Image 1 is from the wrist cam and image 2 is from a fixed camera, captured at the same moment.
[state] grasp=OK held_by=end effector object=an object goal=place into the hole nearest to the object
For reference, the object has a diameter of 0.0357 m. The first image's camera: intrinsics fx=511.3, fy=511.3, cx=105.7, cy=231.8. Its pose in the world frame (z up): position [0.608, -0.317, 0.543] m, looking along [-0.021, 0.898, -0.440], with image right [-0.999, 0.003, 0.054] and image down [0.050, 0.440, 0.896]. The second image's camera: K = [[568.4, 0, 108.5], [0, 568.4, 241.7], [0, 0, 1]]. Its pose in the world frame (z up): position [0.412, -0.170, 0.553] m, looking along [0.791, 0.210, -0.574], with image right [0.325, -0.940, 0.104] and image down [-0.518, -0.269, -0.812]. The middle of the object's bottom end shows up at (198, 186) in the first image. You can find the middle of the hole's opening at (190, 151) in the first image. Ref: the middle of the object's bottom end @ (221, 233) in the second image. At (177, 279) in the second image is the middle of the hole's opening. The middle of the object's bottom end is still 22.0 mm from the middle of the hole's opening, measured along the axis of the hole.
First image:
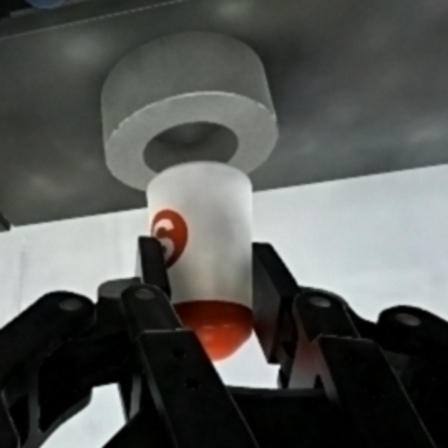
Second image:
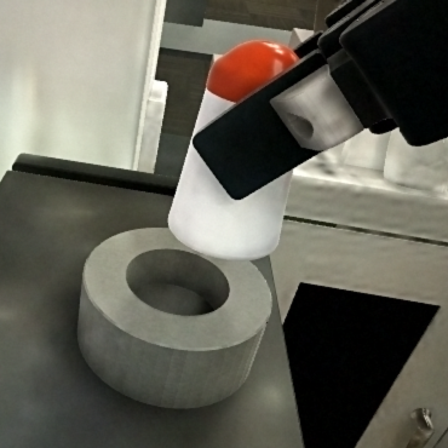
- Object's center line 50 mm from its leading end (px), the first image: (205, 327)
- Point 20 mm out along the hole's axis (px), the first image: (197, 196)
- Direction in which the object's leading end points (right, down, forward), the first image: [0.03, -0.90, 0.43]
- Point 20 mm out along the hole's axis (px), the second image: (188, 232)
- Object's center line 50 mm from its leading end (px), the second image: (260, 79)
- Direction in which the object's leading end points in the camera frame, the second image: [-0.12, 0.86, 0.50]
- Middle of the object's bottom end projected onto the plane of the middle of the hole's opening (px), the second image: (207, 285)
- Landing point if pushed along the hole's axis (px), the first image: (190, 135)
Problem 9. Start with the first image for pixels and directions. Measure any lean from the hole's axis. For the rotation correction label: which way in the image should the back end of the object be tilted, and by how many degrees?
Right, 5.1°
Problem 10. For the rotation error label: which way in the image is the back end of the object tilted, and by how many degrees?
Left, 5.1°
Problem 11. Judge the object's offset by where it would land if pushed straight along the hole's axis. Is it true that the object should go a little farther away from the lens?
Yes
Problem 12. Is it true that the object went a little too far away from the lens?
No
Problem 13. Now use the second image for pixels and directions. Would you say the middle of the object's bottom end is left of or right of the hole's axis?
Right
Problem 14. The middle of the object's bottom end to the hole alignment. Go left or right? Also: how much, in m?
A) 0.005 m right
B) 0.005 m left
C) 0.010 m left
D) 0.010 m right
C
